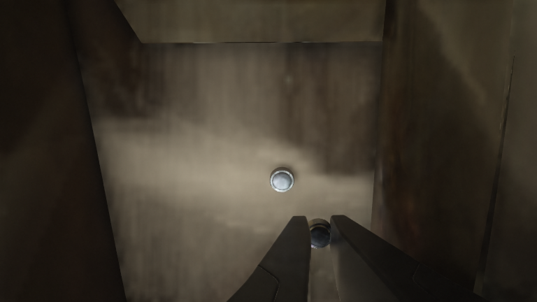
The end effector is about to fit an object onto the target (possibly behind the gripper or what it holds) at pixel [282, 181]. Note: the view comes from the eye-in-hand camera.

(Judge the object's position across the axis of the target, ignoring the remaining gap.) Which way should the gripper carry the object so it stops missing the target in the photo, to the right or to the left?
It should carry it to the left.
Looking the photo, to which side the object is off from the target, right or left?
Right
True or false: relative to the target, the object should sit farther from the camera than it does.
False
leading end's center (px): (317, 231)
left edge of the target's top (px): (269, 183)
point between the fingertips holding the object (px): (313, 231)
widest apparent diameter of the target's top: 24 px
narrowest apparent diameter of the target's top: 22 px
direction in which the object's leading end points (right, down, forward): [0.01, -0.26, 0.97]
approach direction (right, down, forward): [0.03, -0.33, 0.95]
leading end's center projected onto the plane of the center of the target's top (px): (311, 200)
